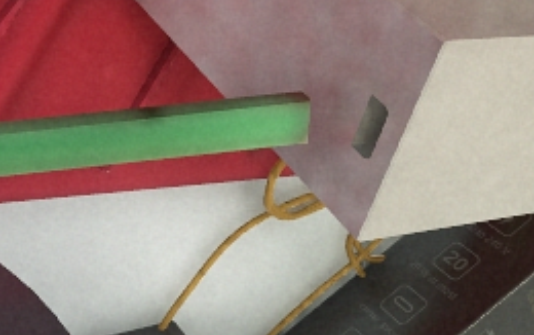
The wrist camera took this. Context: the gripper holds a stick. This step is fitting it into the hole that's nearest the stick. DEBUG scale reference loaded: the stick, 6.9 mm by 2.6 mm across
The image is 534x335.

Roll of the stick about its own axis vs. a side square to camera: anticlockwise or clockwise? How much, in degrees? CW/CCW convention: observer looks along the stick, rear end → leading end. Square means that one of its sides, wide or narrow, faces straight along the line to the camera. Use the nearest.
clockwise, 33 degrees
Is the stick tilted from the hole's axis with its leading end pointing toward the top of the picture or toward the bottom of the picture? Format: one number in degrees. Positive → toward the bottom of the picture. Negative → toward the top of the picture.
0
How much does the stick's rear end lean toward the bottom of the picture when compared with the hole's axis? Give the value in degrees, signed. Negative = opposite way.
0
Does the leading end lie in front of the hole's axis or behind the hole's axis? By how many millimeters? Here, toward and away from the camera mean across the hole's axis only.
behind, 5.4 mm
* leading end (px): (309, 120)
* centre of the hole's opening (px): (370, 128)
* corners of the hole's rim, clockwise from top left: (371, 94), (390, 110), (368, 162), (350, 145)
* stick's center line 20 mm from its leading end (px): (181, 133)
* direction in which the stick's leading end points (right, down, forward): [0.90, -0.08, 0.43]
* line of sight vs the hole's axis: 48 degrees
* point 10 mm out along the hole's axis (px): (308, 134)
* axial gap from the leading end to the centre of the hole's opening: 5.3 mm
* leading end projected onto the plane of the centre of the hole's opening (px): (341, 117)
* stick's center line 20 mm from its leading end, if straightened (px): (181, 132)
